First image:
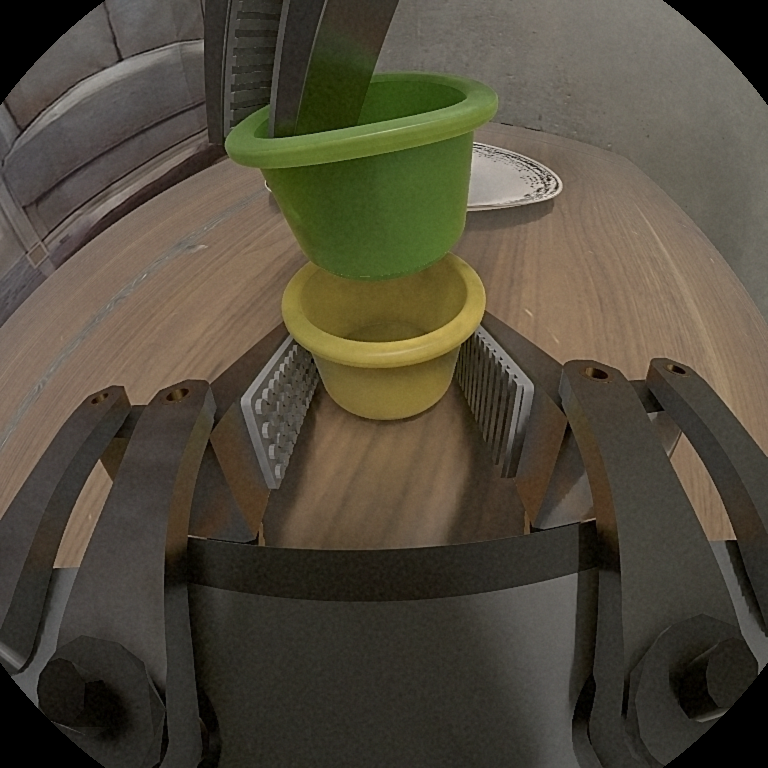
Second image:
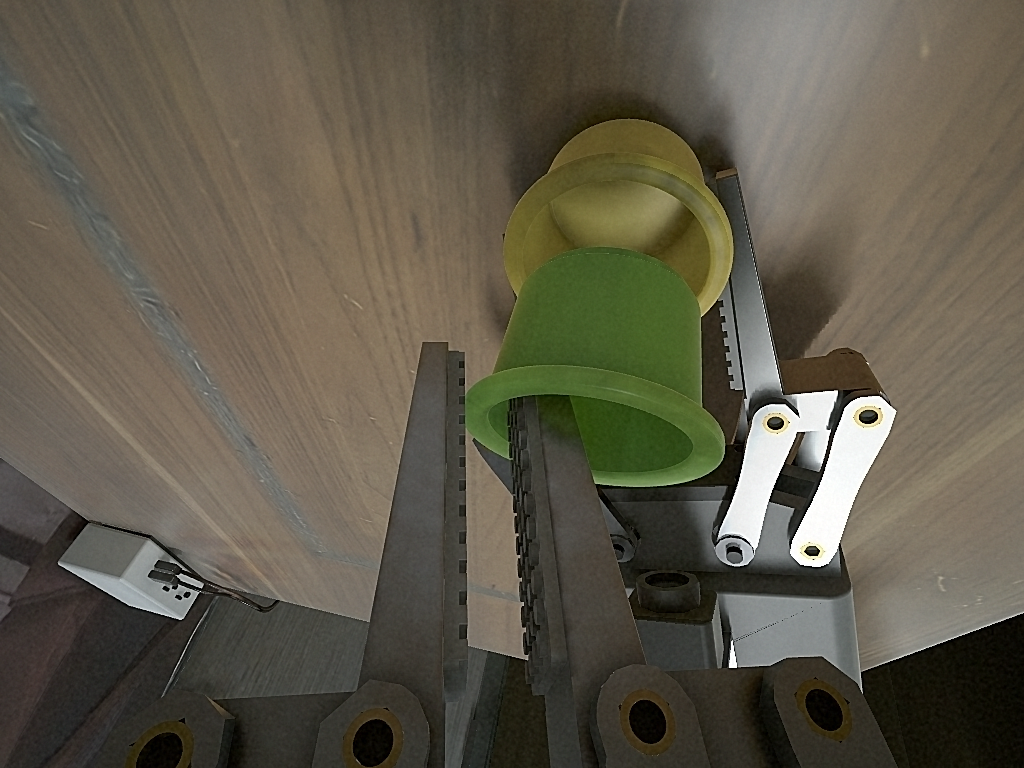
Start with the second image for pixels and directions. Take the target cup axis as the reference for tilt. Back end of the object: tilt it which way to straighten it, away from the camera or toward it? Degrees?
Toward the camera, 13°
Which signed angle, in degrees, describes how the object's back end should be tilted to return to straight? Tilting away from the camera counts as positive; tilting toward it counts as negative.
-13°
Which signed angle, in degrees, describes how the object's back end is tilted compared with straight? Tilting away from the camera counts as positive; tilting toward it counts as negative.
+13°
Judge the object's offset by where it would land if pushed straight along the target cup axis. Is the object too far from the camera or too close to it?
Too close to the camera, by 1.9 mm.
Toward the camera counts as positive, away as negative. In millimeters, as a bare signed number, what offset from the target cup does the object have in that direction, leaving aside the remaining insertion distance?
1.9
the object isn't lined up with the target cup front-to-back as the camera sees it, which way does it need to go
back, away from the camera
